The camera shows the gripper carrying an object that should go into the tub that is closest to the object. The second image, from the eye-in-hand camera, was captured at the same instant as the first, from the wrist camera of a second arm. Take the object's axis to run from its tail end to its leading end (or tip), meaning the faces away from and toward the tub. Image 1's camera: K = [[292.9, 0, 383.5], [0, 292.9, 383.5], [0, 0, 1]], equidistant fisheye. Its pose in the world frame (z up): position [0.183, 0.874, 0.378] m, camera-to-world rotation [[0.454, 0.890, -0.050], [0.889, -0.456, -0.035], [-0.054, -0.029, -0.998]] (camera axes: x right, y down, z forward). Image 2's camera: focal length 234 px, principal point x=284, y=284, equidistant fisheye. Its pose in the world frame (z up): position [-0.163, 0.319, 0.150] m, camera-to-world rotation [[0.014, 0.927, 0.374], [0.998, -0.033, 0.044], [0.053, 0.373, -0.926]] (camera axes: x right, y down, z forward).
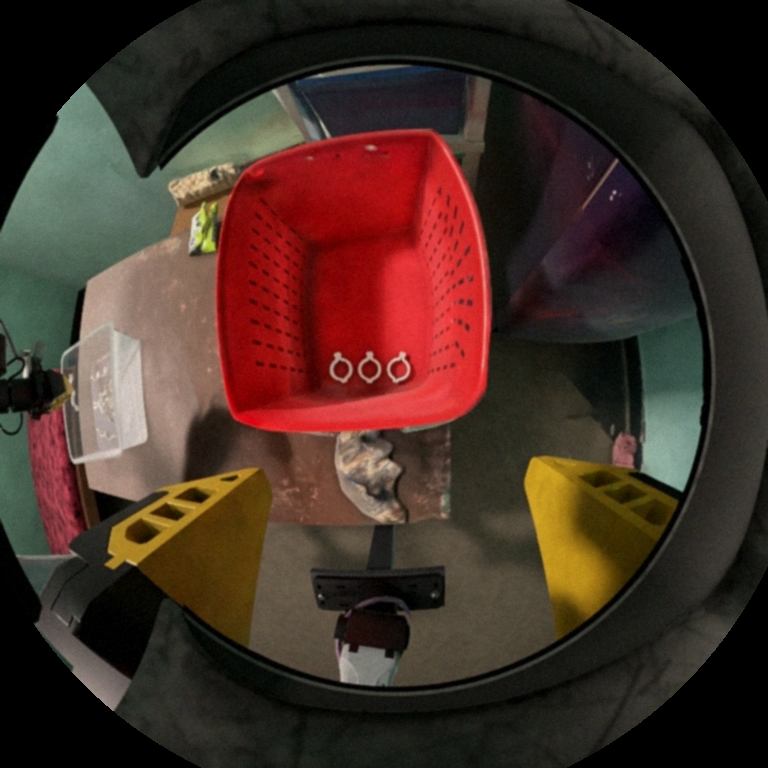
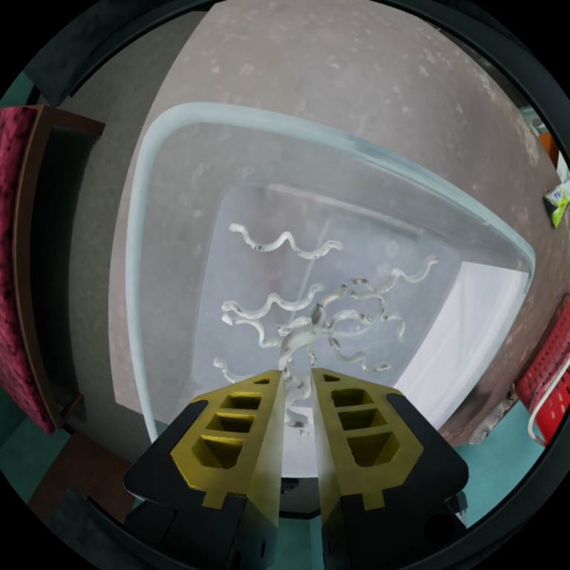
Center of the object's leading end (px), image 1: x=74, y=393
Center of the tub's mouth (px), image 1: x=84, y=397
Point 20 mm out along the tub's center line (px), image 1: x=76, y=397
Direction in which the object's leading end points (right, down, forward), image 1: [0.10, -0.02, 0.99]
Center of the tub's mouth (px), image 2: x=350, y=396
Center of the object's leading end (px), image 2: x=296, y=379
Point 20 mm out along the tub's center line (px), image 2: x=360, y=424
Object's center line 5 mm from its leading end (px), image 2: x=297, y=387
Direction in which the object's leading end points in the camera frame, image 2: [0.01, -0.39, 0.92]
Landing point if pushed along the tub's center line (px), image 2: x=295, y=369
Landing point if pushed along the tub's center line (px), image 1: x=76, y=393
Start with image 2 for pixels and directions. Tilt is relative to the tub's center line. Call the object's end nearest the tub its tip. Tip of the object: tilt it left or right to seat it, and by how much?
Left by 3.7°
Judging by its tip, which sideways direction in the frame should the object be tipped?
Left
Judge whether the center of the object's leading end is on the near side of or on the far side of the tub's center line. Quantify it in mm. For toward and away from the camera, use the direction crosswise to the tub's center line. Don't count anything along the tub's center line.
32 mm to the near side
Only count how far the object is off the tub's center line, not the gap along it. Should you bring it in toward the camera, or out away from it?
Out away from it
